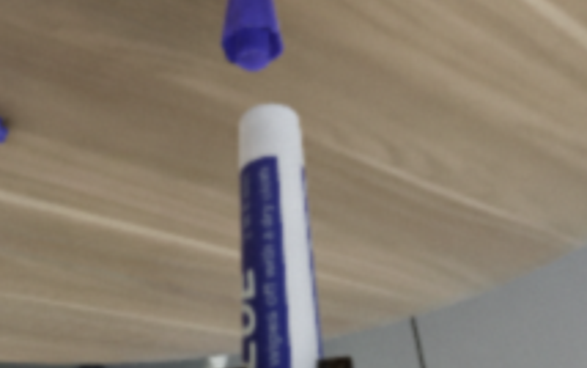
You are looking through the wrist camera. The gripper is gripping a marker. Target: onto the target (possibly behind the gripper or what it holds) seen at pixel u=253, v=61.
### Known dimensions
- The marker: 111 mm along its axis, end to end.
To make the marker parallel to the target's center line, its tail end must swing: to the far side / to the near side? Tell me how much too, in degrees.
Far side, 1.0°

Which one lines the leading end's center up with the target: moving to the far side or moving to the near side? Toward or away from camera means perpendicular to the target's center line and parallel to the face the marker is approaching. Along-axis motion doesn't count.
Near side

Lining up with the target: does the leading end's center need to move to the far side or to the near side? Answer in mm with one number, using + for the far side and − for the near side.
-6.2
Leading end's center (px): (269, 122)
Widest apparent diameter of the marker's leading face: 59 px
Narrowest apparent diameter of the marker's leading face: 36 px
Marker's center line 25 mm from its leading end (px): (273, 198)
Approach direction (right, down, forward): [-0.11, -0.72, 0.68]
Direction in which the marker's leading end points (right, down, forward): [-0.10, -0.71, 0.70]
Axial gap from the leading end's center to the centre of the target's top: 18.6 mm
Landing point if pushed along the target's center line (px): (265, 73)
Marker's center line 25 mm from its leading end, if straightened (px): (274, 199)
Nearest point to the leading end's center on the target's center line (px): (255, 109)
